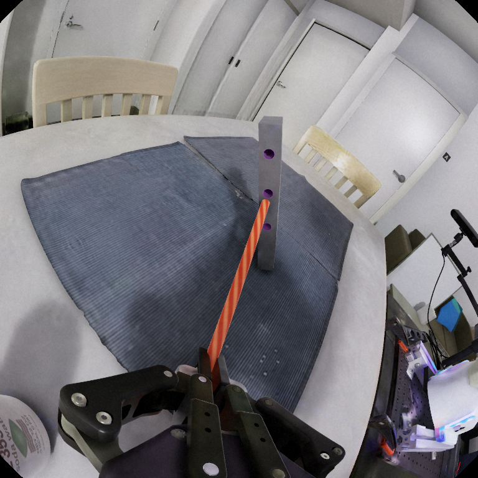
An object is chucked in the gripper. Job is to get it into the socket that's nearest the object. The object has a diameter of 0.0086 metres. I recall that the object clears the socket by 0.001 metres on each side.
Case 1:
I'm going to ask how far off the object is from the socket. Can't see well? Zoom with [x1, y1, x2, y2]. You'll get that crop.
[210, 160, 310, 260]
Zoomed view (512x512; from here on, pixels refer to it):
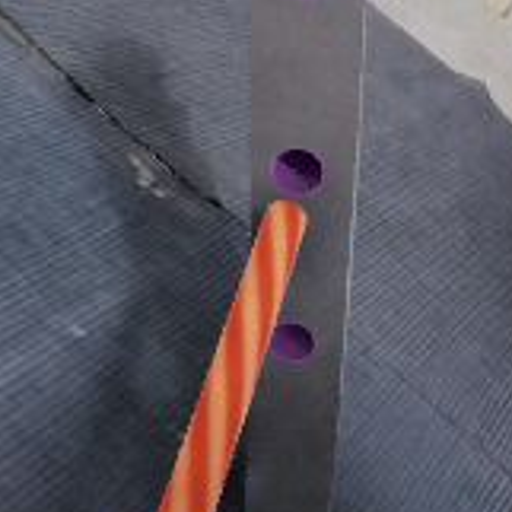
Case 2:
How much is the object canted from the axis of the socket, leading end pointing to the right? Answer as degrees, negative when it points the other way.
5
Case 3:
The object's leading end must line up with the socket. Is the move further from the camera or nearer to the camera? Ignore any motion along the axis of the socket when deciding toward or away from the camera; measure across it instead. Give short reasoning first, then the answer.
Leading end at (286, 215), socket at (297, 171)
Gap along the axis ≈ 7.4 mm
Pushed straight in, it lands at (289, 198)
Its miss has a component of 28.0 px further from the camera
Scale that way ≈ 4.19 px/mm
Offset = 28.0 / 4.19 = 6.7 mm
Answer: nearer
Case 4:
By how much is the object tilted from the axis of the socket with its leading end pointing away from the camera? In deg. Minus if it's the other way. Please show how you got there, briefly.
If it were straight, the object would be seen about 30° from end-on
It's seen about 42° from end-on
Its back end leans 42 - 30 = 12° further from the camera, so its leading end points nearer to the camera
Answer: -12
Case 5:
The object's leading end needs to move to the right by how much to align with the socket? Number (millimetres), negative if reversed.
0.6
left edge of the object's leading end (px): (266, 210)
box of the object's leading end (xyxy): [266, 199, 307, 231]
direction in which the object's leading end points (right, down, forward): [0.29, -0.74, 0.60]
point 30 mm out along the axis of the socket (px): (283, 245)
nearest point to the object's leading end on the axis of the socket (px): (294, 188)
